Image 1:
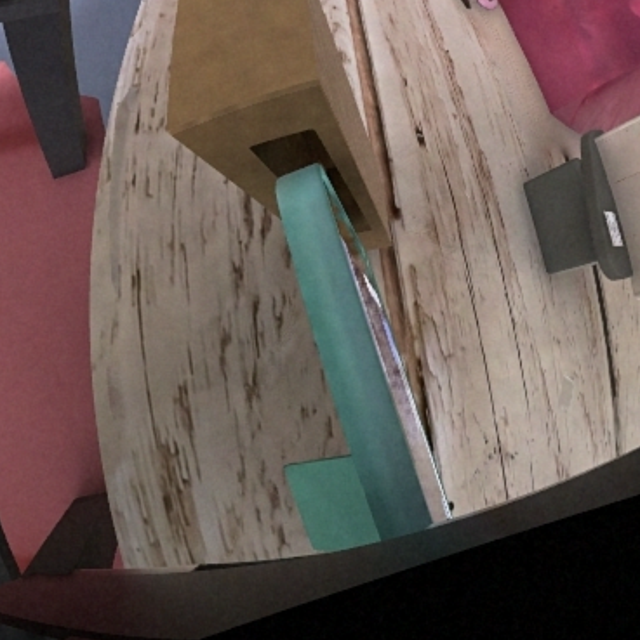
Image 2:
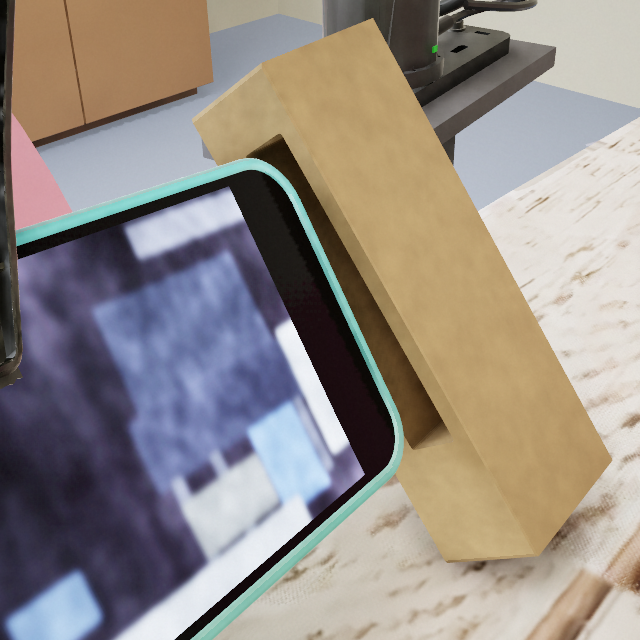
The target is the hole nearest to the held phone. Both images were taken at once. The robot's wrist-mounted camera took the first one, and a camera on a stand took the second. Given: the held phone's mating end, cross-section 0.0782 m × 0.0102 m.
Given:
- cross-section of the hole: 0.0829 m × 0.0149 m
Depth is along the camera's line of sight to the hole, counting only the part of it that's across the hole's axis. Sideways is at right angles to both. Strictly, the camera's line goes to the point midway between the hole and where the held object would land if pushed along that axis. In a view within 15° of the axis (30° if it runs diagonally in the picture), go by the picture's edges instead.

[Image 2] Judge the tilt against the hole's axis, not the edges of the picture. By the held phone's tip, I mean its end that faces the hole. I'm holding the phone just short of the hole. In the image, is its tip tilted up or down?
Down

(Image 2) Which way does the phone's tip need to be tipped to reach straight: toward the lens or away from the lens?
Toward the lens, by 9°.

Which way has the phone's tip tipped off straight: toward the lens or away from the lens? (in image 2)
Away from the lens, by 9°.

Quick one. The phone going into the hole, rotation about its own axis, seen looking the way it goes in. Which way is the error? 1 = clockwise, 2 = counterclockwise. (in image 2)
1
